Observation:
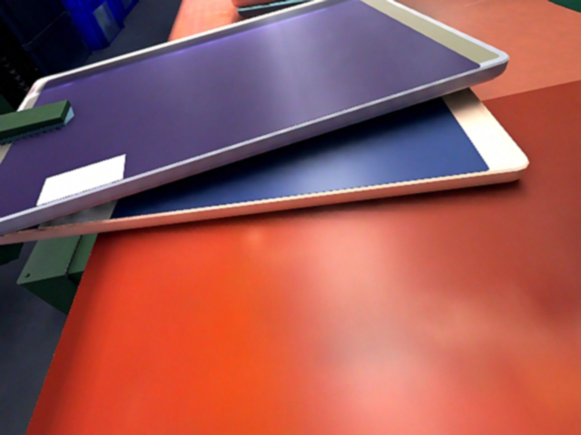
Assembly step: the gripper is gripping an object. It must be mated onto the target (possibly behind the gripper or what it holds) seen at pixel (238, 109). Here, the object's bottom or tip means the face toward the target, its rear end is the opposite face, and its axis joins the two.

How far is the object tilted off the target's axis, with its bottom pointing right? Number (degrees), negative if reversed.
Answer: 0.5
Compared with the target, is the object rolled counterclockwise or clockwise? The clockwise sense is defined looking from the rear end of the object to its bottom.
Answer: counterclockwise
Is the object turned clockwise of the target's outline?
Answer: No.
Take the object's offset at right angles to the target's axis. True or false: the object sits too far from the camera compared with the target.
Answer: True
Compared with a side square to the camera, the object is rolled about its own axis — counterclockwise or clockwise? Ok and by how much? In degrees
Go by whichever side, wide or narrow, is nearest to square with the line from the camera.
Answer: 0.7° counterclockwise
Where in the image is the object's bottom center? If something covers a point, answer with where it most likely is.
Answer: (225, 87)
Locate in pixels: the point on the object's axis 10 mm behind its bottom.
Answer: (221, 72)
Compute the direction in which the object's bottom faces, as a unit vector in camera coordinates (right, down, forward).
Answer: [0.16, 0.66, 0.74]
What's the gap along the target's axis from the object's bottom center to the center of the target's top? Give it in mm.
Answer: 10 mm
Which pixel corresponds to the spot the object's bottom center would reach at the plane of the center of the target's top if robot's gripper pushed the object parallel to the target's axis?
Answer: (229, 99)
